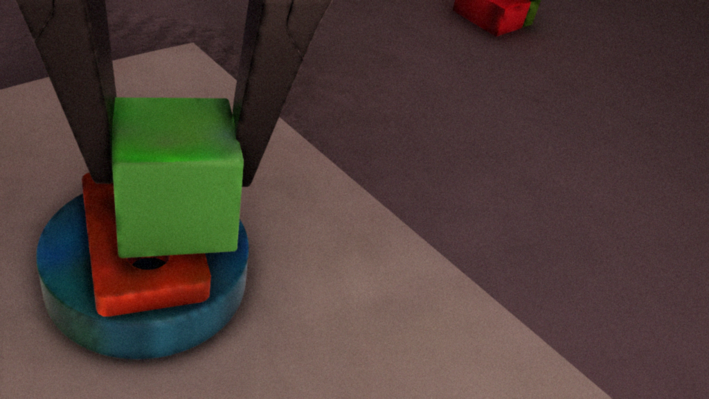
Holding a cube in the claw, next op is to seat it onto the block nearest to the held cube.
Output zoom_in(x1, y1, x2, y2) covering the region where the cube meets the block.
zoom_in(30, 40, 330, 340)
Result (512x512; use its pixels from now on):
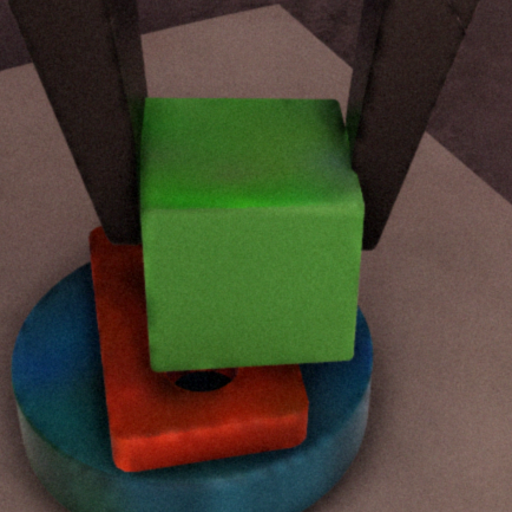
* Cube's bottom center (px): [248, 305]
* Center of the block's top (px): [193, 312]
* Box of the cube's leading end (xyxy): [149, 247, 354, 375]
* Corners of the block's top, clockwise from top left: [85, 224], [259, 209], [313, 411], [110, 442]
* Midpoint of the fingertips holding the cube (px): [262, 237]
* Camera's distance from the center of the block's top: 17.7 cm
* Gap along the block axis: 1.3 mm
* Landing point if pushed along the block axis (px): [248, 312]
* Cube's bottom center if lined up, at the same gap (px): [192, 306]

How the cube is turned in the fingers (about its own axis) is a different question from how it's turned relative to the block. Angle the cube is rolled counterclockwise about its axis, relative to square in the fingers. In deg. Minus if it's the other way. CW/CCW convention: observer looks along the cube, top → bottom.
+5

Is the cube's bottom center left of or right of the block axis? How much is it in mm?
Right, 7.7 mm

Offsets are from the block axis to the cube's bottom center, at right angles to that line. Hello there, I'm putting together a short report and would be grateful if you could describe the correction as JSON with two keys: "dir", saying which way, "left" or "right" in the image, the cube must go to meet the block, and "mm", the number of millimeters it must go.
{"dir": "left", "mm": 7.7}

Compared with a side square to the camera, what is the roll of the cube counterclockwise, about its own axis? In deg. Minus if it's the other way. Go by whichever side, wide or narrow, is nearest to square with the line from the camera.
+4

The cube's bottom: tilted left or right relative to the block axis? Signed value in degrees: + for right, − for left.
-1

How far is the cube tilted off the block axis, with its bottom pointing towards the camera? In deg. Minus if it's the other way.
+4

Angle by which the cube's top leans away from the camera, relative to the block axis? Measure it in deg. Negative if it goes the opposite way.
+4
